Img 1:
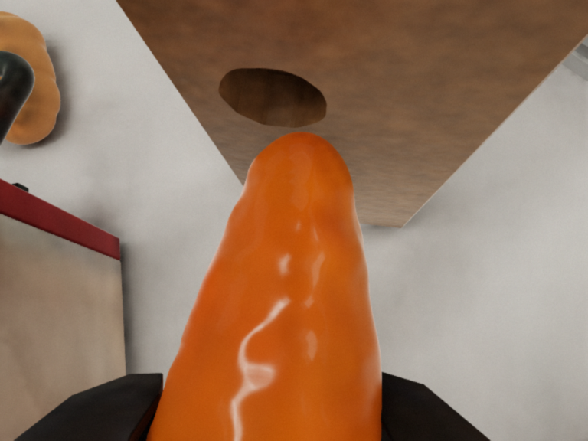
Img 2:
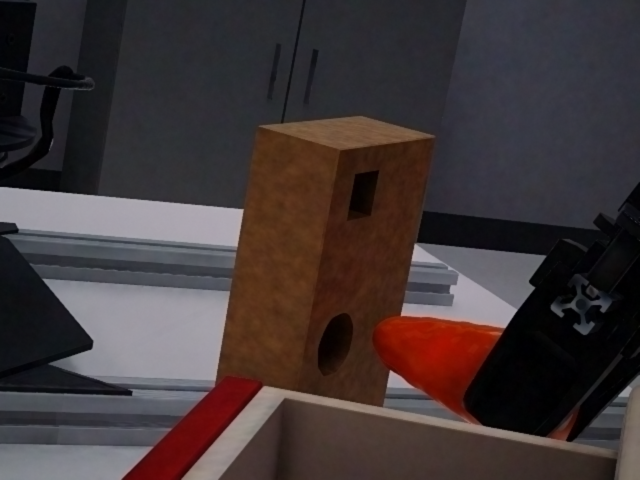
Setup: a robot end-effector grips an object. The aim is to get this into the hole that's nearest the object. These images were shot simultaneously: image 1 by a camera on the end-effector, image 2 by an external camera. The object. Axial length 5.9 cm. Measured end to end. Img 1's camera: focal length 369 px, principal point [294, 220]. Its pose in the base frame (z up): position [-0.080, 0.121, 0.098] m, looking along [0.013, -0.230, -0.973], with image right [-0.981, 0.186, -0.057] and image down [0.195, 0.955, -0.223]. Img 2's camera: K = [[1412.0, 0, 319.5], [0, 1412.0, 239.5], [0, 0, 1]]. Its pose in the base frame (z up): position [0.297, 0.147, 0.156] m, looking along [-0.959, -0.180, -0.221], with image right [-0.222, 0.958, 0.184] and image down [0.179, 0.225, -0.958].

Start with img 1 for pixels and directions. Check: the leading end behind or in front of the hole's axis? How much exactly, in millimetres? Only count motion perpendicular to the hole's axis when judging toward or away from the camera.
in front, 6 mm
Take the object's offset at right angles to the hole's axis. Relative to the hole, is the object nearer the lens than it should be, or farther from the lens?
Nearer
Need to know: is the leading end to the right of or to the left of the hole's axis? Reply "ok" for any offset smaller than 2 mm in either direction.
right
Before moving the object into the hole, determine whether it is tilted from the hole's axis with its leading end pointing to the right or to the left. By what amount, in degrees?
left, 1°
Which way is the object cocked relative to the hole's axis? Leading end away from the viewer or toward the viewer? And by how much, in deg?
toward, 1°
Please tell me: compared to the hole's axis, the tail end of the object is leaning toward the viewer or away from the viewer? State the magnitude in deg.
away, 1°
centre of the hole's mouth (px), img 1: [274, 101]
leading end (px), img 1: [306, 135]
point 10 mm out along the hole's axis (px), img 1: [265, 154]
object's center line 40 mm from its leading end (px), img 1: [271, 414]
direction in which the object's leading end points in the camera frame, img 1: [0.12, -0.97, 0.19]
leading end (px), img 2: [375, 332]
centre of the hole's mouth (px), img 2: [335, 343]
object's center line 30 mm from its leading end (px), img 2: [469, 367]
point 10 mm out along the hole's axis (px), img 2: [365, 354]
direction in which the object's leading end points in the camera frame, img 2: [-0.84, -0.29, 0.46]
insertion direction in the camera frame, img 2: [-0.84, -0.27, 0.48]
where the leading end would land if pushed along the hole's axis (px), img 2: [351, 324]
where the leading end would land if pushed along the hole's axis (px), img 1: [312, 88]
